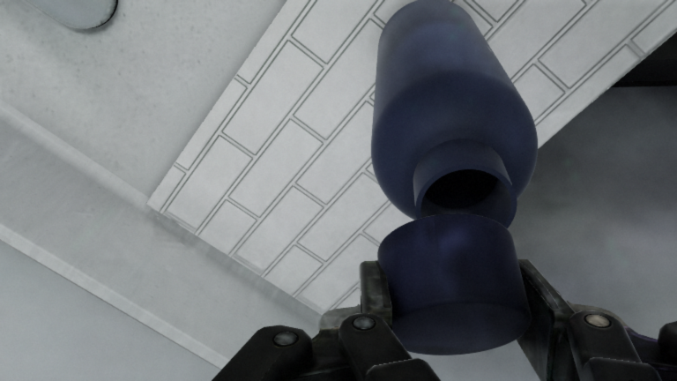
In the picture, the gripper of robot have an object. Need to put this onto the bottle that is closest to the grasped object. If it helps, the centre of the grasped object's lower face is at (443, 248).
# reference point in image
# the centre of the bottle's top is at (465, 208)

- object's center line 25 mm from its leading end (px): (454, 323)
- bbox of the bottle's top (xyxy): [415, 164, 516, 248]
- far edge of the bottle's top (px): (472, 248)
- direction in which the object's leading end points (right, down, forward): [-0.01, -0.80, 0.59]
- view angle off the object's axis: 61°
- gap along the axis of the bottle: 28 mm
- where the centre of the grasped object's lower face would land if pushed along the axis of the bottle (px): (436, 202)
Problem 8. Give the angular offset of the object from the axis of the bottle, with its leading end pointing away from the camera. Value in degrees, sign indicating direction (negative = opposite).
-24
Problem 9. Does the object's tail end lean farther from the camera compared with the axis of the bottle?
yes
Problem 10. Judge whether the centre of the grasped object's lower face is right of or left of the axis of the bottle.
left
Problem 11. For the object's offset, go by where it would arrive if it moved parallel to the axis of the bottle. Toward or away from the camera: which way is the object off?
Toward the camera
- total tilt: 24°
